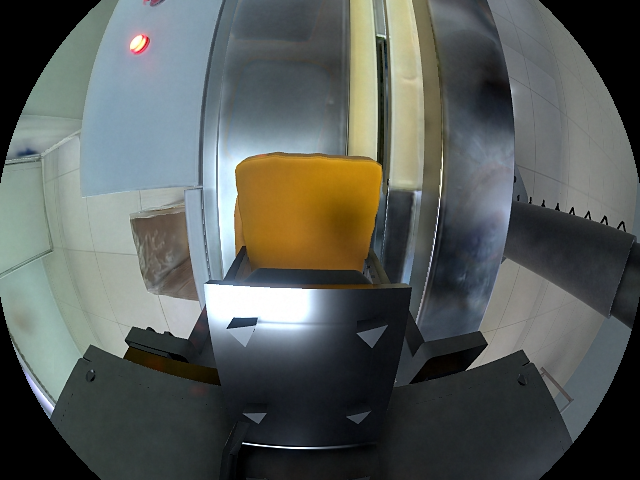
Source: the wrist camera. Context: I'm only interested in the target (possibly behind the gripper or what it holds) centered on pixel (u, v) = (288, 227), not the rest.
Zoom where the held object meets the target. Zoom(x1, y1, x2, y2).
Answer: zoom(200, 80, 490, 370)
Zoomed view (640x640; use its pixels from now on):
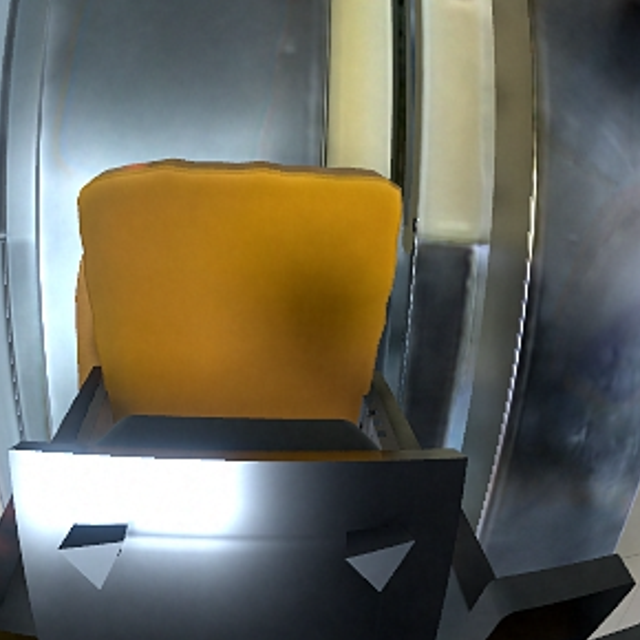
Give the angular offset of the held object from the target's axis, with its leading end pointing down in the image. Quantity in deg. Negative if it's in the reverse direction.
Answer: -15
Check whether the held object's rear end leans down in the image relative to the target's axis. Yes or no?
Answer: yes
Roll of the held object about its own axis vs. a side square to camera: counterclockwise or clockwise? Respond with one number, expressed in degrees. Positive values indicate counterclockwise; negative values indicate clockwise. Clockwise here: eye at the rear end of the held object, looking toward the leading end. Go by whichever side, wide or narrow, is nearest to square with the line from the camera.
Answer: 0
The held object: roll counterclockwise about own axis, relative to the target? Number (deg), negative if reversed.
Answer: 1
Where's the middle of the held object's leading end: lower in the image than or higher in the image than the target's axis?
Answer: higher
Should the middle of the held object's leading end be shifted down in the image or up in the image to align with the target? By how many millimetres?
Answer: down, 5.0 mm
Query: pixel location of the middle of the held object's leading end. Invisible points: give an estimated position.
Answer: (236, 322)
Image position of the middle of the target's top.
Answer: (194, 324)
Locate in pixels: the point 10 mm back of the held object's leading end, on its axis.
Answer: (235, 342)
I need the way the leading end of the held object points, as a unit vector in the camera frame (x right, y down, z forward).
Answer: [-0.04, -0.51, 0.86]
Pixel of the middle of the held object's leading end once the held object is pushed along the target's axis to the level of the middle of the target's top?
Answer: (237, 307)
